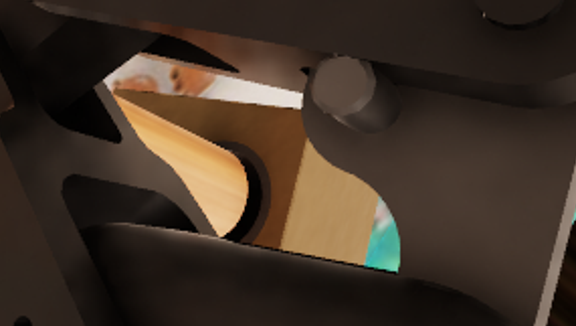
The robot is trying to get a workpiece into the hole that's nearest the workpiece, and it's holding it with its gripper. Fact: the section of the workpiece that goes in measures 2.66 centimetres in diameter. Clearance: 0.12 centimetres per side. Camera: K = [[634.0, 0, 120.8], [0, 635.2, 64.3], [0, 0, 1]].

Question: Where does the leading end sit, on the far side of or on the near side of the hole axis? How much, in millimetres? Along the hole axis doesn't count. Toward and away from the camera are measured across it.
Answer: 0 mm
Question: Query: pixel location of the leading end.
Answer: (210,194)
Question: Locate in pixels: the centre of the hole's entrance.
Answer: (217,198)
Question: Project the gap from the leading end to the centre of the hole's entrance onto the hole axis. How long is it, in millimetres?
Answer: 3 mm
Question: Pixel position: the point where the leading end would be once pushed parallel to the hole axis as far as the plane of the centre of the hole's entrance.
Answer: (217,197)
